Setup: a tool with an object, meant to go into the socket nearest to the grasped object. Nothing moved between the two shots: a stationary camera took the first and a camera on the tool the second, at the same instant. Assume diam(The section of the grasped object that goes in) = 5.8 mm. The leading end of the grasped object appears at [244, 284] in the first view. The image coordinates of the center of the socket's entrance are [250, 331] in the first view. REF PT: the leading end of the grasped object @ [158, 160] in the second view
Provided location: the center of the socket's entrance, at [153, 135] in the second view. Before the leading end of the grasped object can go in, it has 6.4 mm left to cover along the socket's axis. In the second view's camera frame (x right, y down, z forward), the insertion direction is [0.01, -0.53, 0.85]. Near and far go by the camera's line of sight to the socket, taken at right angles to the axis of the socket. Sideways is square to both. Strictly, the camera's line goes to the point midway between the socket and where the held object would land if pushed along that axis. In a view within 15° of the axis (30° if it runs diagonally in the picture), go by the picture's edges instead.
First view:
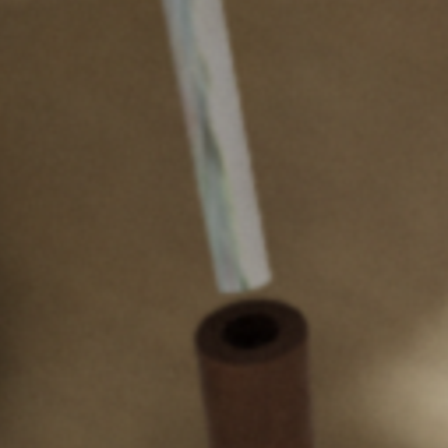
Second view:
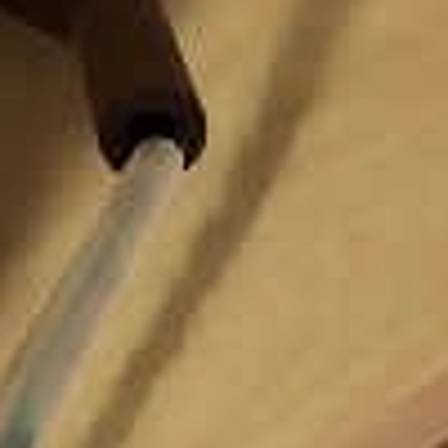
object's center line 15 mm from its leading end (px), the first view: [219, 149]
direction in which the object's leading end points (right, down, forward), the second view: [0.34, -0.41, 0.85]

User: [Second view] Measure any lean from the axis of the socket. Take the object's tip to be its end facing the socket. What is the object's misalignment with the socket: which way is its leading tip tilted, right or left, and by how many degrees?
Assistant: Right, 15.6 degrees

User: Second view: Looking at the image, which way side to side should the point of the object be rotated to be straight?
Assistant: Left
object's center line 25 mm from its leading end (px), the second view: [114, 241]
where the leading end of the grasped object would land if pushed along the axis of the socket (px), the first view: [248, 331]

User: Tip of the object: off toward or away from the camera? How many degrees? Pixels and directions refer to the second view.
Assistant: Away, 12.5°

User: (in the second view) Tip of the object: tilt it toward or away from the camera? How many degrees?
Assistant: Toward, 12.5°
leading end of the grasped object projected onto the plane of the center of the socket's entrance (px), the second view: [151, 136]
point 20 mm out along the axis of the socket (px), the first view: [236, 175]

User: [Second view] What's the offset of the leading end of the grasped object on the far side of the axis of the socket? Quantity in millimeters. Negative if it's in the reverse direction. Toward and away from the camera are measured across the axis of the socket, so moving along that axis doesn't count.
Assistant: +0.1

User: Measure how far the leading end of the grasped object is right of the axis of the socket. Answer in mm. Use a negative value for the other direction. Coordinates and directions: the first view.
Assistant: -0.2
